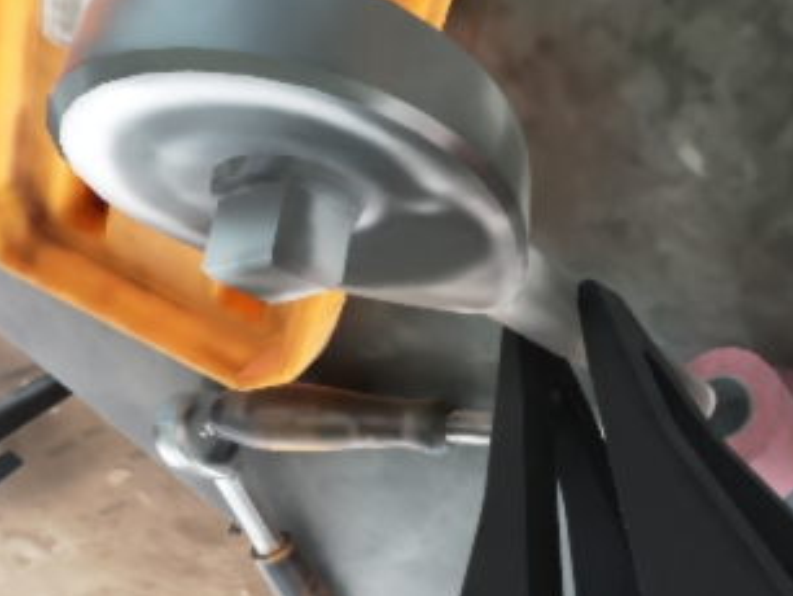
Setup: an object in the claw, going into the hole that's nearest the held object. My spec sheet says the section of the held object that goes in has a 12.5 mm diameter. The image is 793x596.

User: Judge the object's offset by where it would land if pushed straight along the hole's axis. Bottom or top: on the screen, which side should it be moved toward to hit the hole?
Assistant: top

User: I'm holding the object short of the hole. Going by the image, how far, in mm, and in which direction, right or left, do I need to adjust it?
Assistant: 2.1 mm, right

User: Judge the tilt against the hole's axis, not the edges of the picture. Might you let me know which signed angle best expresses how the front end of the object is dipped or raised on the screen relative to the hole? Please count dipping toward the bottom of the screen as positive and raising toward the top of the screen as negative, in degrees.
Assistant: -7°

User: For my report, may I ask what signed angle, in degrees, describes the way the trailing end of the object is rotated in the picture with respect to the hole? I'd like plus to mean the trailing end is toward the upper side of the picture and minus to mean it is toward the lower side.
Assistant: -7°

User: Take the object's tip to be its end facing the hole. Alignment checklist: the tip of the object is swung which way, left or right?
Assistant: left

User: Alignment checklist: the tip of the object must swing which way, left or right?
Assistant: right
